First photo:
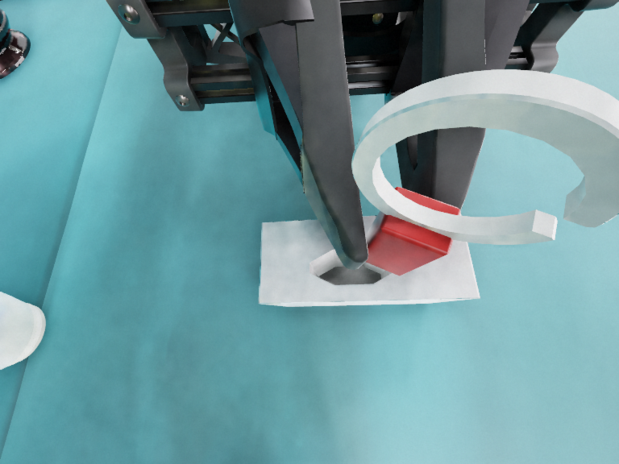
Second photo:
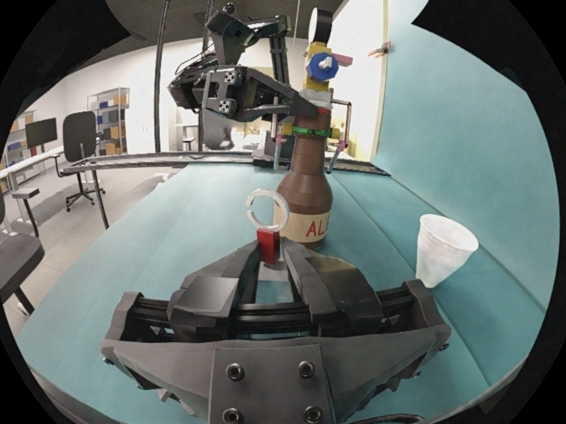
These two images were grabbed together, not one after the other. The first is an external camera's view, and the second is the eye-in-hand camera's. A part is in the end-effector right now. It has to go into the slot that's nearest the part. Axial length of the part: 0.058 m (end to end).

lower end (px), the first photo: (384, 252)
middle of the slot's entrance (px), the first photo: (352, 266)
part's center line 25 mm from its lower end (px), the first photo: (415, 224)
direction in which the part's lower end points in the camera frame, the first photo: [0.03, 0.31, 0.95]
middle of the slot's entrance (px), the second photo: (281, 265)
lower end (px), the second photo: (269, 259)
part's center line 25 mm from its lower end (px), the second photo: (268, 232)
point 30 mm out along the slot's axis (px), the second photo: (284, 234)
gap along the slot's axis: 7.7 mm
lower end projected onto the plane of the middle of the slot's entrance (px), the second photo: (269, 267)
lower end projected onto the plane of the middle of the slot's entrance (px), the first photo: (381, 257)

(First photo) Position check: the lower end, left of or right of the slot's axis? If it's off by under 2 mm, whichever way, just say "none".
right

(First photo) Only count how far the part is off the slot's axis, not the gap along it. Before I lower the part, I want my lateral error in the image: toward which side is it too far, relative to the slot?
The right.

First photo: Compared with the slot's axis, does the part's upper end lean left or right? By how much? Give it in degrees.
5° right

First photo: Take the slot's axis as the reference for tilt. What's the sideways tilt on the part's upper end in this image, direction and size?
Right, 5°

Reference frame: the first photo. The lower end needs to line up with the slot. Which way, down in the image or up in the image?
down

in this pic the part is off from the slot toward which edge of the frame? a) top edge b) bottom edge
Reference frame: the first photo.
a

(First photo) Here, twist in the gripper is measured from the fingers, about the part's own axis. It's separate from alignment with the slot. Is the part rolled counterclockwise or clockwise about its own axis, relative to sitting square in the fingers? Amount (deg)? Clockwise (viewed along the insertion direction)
26° clockwise
